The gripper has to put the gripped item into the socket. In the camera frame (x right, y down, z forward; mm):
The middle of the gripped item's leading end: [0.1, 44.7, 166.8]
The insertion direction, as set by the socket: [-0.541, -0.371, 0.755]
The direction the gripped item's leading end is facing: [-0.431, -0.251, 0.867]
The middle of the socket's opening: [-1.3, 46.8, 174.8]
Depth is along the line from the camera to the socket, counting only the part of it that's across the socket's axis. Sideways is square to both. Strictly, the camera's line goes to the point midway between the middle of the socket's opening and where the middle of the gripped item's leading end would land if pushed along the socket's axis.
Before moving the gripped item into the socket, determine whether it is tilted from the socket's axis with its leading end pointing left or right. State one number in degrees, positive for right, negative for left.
1
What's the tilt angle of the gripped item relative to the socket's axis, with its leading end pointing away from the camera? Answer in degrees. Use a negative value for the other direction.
11
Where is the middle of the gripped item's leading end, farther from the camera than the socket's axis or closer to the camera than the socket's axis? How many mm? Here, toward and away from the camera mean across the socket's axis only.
5.7 mm closer
